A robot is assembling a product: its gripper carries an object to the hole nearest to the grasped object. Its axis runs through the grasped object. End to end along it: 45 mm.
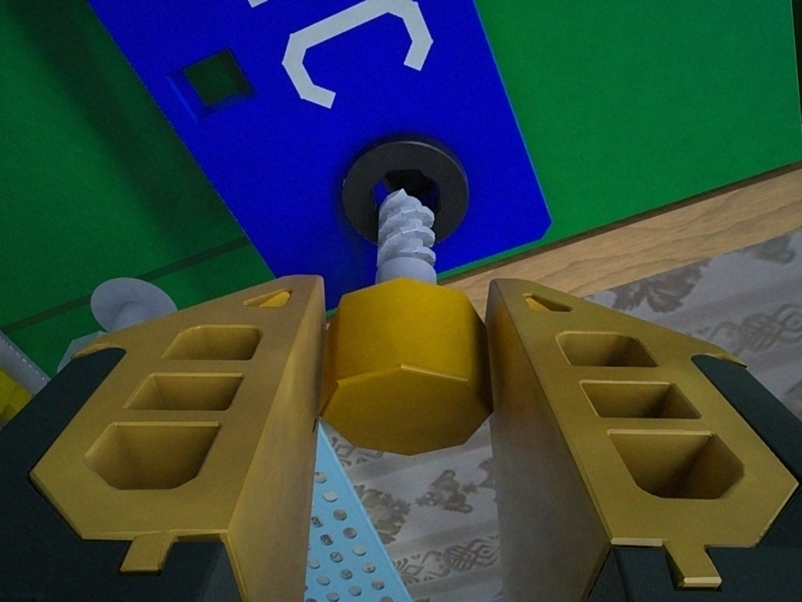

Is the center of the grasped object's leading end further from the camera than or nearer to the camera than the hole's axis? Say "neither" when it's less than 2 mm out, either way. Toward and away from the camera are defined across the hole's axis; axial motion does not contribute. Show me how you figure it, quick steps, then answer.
Leading end at (406, 206), hole at (405, 199)
Gap along the axis ≈ 2.0 mm
Pushed straight in, it lands at (406, 201)
Its miss has a component of 1.3 px further from the camera
Scale that way ≈ 4.58 px/mm
Offset = 1.3 / 4.58 = 0.3 mm
Answer: neither
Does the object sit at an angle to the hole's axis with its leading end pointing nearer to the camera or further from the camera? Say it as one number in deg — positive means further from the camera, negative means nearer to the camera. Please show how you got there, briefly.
If it were straight, the object would be seen about 31° from end-on
It's seen about 43° from end-on
Its rear end leans 43 - 31 = 12° further from the camera, so its leading end points nearer to the camera
Answer: -12
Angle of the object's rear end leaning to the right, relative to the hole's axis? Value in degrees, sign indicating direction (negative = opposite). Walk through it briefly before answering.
Leading end at (406, 206)
30 mm back along its center line: (405, 335)
If it were straight, that would be at (404, 308)
The difference has a component of 1.6 px to the right
At about 6.35 px/mm, that's 1.6 / 6.35 = 0.3 mm
Its rear end leans asin(0.3 / 30) = 1° that way, so its leading end points to the left
Answer: +1
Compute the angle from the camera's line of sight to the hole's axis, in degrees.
31°
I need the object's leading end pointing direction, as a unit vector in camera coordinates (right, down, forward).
[0.01, -0.77, 0.63]
